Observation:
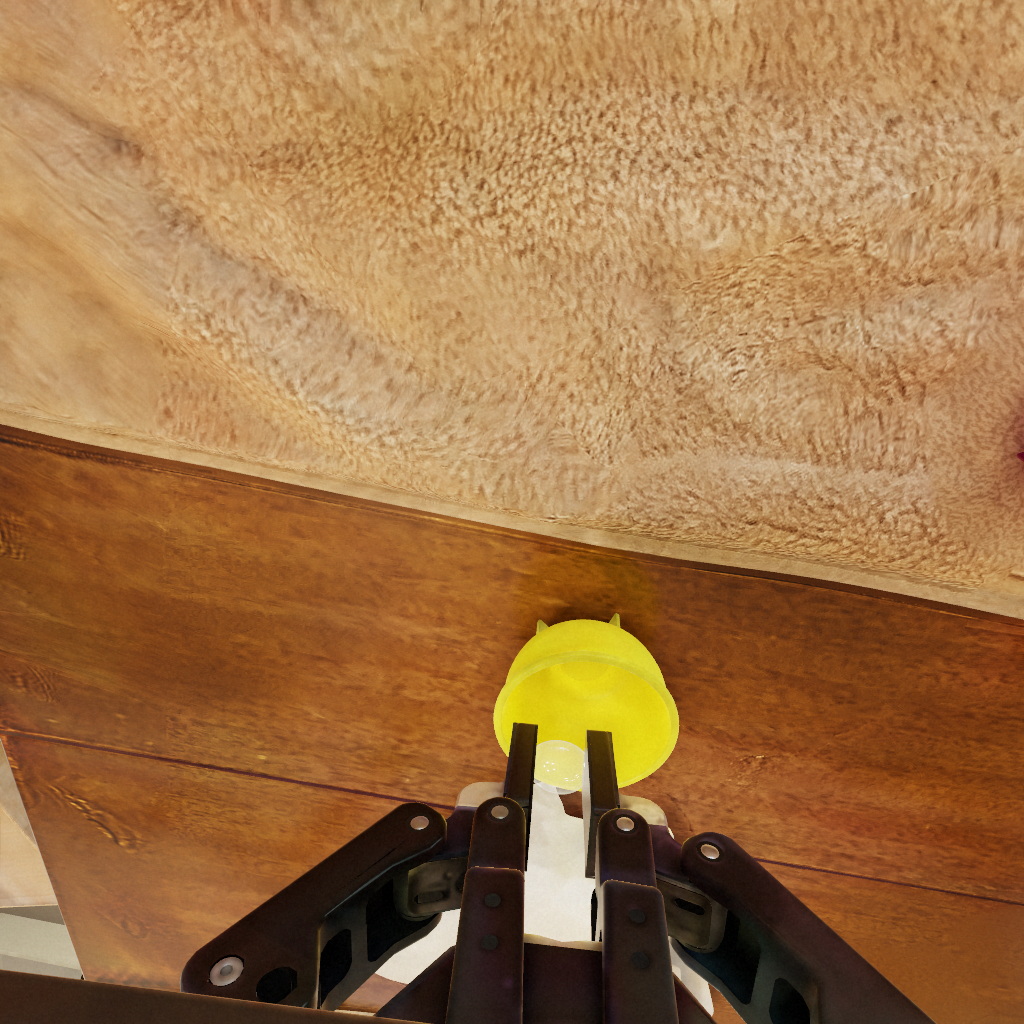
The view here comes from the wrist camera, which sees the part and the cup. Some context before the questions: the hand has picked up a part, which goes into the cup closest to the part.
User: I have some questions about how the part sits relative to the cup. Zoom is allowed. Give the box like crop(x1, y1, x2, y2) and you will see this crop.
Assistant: crop(330, 490, 770, 930)
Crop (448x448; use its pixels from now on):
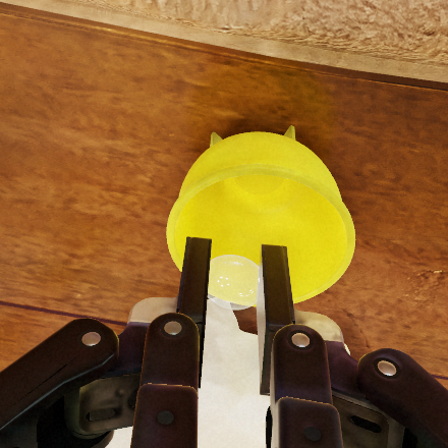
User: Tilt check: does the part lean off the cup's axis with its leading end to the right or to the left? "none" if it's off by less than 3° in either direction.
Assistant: none
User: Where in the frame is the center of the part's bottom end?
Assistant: (233, 274)
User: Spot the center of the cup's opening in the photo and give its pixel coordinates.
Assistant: (259, 242)
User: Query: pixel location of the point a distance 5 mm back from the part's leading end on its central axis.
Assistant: (232, 287)
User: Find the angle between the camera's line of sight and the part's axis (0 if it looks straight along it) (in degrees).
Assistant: 45°
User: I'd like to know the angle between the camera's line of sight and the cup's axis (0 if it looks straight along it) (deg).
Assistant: 45°
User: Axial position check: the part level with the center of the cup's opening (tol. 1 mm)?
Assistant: No
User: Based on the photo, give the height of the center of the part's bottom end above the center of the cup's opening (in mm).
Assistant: 13.6 mm
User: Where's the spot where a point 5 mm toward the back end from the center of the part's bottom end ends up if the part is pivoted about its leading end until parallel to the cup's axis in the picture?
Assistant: (232, 288)
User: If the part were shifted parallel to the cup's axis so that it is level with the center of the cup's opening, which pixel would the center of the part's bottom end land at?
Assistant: (234, 241)
